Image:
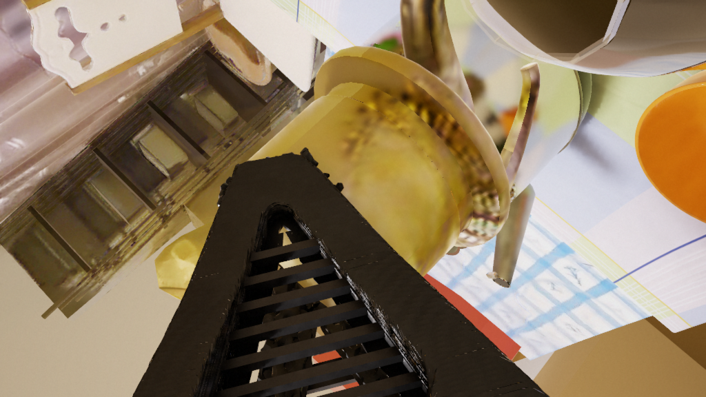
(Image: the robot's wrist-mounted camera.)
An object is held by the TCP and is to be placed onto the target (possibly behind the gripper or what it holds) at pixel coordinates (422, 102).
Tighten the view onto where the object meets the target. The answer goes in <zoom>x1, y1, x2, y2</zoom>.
<zoom>240, 0, 530, 290</zoom>
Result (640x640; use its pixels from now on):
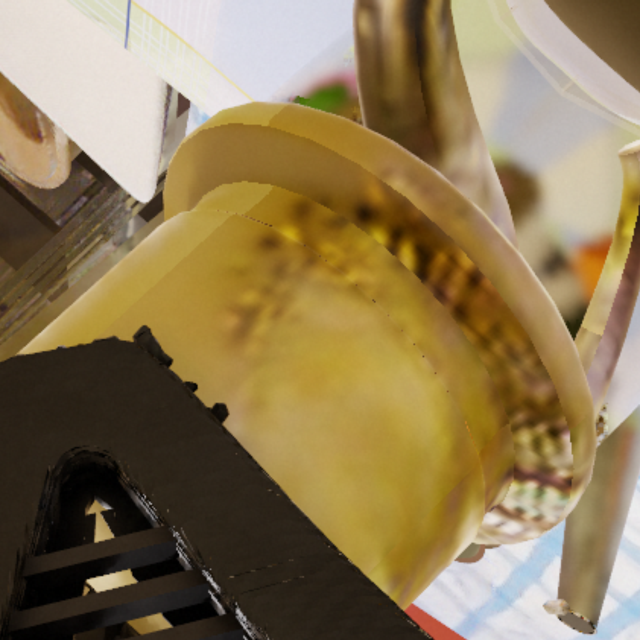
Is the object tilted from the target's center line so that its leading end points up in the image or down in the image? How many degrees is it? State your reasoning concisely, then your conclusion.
Leading end at (382, 320)
20 mm back along its center line: (273, 424)
If it were straight, that would be at (272, 425)
The difference has a component of 0.4 px up in the image
At about 8.56 px/mm, that's 0.4 / 8.56 = 0.0 mm
Its tail end leans asin(0.0 / 20) = 0° that way
Answer: 0°
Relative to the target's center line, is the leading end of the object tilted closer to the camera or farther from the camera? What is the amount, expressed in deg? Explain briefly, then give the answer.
If it were straight, the object would be seen about 62° from end-on
It's seen about 60° from end-on
Its tail end leans 62 - 60 = 2° closer to the camera, so its leading end points farther from the camera
Answer: Farther, 2°
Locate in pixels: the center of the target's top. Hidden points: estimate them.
(403, 225)
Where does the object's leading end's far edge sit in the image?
(301, 391)
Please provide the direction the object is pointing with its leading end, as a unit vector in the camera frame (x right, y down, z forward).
[0.67, -0.64, 0.37]
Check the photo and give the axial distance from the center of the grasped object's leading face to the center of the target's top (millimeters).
11.2 mm
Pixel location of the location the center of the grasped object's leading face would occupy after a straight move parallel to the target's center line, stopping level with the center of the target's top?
(439, 265)
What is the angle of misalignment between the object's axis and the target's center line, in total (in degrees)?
1°
